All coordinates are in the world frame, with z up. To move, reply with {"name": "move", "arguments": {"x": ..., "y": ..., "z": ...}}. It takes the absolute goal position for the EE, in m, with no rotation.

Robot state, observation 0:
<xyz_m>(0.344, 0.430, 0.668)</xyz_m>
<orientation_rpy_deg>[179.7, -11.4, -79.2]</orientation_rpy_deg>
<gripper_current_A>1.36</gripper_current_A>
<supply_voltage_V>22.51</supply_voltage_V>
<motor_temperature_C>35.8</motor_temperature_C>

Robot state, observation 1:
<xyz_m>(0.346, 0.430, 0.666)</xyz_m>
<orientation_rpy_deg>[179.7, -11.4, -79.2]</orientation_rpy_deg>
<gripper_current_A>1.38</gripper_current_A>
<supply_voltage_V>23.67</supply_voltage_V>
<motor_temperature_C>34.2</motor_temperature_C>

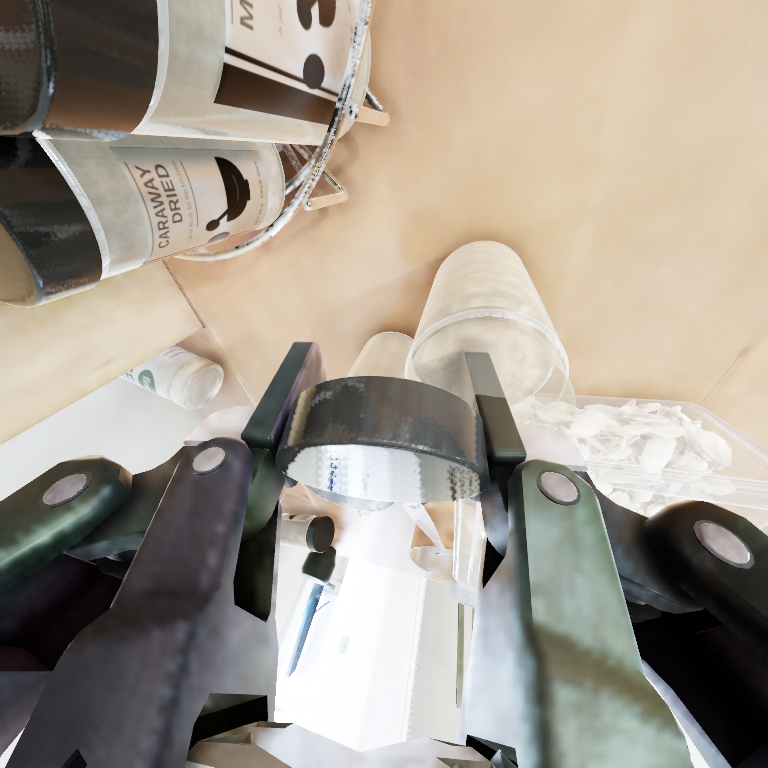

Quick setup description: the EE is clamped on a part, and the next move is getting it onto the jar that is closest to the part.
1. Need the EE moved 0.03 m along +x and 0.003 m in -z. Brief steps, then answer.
Now at (0.346, 0.430, 0.666)
Move by (0.030, 0.000, -0.003)
x: 0.346 + 0.030 = 0.376
y: 0.430 + 0.000 = 0.430
z: 0.666 - 0.003 = 0.663
So: {"name": "move", "arguments": {"x": 0.376, "y": 0.430, "z": 0.663}}
